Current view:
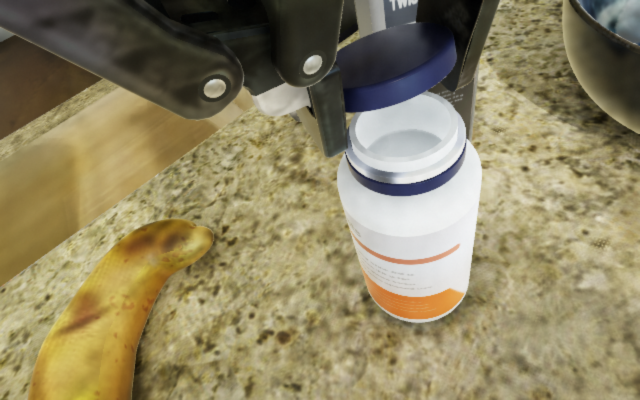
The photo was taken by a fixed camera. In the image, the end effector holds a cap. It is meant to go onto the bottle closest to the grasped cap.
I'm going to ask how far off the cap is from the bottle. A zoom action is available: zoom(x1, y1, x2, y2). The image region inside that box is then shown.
zoom(300, 0, 510, 210)
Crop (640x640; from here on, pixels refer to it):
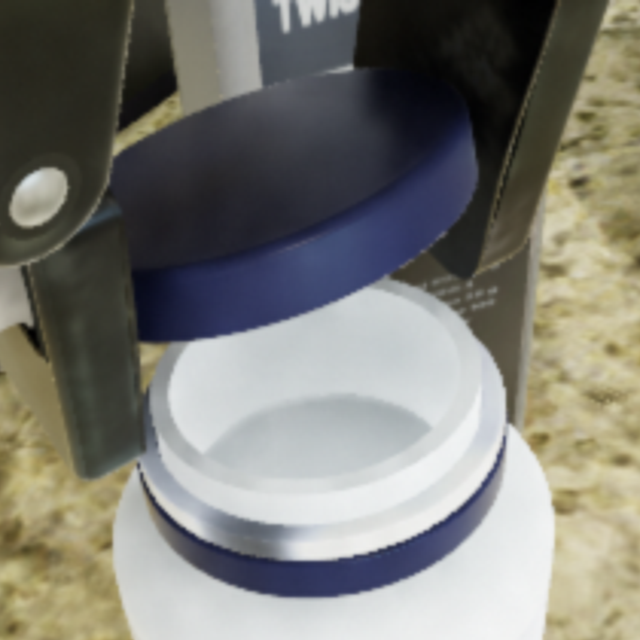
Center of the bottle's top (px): (310, 375)
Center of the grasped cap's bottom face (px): (259, 229)
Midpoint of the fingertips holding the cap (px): (250, 306)
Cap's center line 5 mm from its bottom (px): (245, 178)
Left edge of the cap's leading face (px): (64, 289)
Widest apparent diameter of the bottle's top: 335 px
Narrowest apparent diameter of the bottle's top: 220 px
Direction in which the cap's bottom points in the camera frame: [0.35, 0.73, 0.58]
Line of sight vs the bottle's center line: 49°
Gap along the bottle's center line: 17.1 mm
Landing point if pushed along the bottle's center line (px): (276, 370)
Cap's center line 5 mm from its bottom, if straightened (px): (254, 182)
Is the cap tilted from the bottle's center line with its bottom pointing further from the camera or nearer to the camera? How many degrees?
Nearer, 11°
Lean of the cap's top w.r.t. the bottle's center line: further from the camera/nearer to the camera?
Further
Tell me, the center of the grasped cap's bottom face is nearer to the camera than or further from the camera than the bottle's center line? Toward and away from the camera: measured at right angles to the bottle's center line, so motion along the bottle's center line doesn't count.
Further
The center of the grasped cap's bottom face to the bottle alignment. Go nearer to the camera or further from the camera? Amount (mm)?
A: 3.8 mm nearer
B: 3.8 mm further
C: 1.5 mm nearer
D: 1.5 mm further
C
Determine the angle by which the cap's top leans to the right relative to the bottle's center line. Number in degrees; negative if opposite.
-8
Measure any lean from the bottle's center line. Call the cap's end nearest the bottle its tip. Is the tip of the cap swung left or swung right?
It's swung right.
